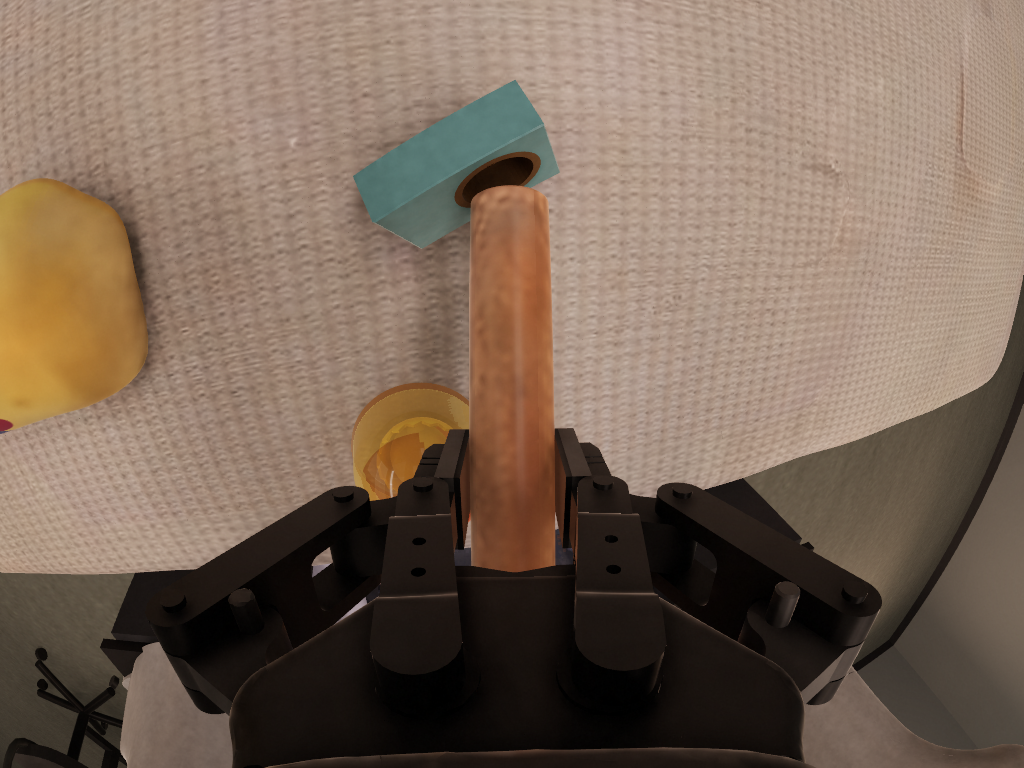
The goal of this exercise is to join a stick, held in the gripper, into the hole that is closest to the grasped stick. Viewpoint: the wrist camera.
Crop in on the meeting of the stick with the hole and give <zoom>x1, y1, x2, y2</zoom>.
<zoom>370, 60, 760, 450</zoom>
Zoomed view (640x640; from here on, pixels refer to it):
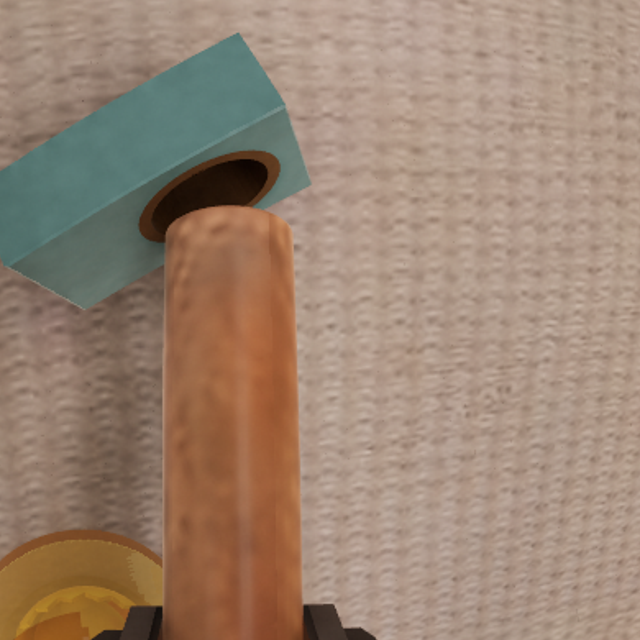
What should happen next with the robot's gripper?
Tilt the stick's rear end 24 degrees right and 7 degrees away from the camera, pivoting on its leading end. Then slide it straight in.
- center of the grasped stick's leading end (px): (229, 233)
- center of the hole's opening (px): (210, 198)
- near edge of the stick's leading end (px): (216, 204)
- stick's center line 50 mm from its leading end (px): (231, 472)
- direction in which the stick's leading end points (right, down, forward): [-0.01, -1.00, 0.09]
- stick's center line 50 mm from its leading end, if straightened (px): (341, 448)
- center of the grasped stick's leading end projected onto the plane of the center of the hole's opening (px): (210, 199)
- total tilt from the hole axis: 25 degrees
